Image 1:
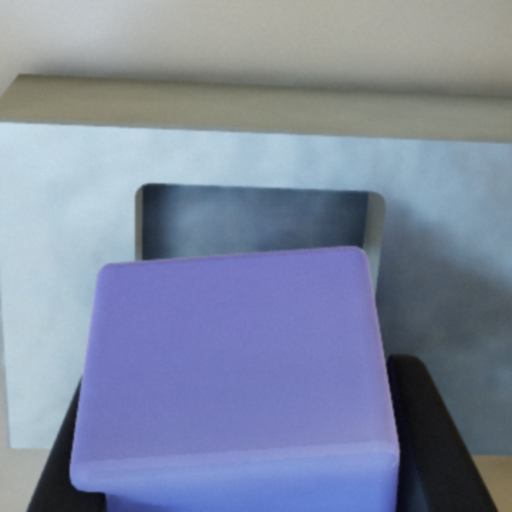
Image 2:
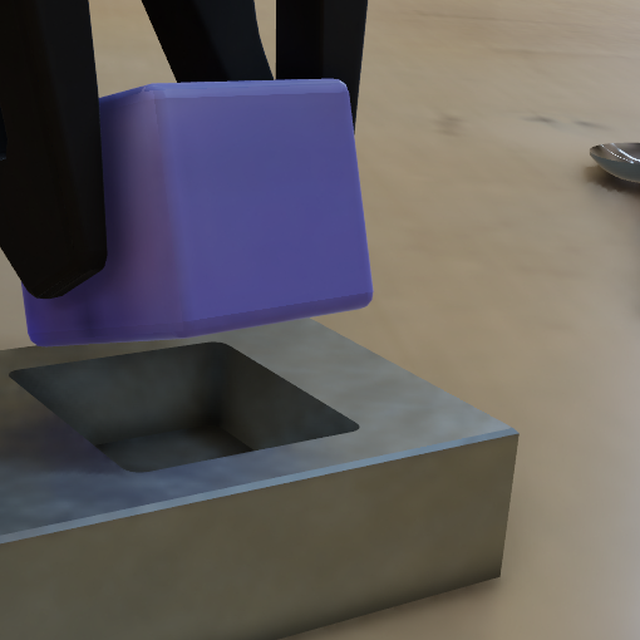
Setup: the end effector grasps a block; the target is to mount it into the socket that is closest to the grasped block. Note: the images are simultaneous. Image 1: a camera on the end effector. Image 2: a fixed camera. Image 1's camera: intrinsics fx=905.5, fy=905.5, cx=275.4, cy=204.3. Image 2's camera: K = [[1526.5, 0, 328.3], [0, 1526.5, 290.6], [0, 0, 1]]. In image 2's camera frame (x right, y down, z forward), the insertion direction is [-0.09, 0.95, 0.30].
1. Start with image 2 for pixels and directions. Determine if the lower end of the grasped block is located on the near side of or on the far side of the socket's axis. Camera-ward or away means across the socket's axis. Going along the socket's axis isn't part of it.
far side
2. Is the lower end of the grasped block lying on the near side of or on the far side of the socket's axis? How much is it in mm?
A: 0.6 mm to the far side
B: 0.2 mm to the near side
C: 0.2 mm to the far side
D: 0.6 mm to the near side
A
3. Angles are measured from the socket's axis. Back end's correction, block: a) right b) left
a
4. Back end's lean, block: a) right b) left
b
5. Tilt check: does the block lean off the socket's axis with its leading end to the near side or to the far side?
near side
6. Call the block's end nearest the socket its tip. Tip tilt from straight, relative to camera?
16° toward the camera.
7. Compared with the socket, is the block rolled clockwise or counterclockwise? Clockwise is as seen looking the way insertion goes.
counterclockwise
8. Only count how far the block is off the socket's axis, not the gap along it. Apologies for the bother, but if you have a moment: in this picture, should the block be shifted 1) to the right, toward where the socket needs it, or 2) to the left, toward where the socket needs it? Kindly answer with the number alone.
2
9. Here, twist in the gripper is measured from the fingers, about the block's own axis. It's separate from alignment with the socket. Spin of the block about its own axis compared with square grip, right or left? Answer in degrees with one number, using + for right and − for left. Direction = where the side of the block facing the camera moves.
8
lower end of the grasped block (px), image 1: (242, 338)
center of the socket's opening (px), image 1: (255, 304)
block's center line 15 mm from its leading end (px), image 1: (244, 451)
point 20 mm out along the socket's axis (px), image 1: (261, 398)
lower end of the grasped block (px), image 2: (201, 328)
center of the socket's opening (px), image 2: (181, 399)
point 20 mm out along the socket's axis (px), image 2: (191, 233)
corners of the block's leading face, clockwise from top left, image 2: (24, 349), (217, 318), (381, 306), (181, 340)
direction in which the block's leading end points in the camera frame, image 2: [0.12, 0.99, 0.03]
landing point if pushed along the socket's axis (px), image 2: (196, 398)
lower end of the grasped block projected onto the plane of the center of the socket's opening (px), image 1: (240, 301)
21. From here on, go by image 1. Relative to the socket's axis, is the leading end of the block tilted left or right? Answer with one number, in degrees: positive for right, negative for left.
1
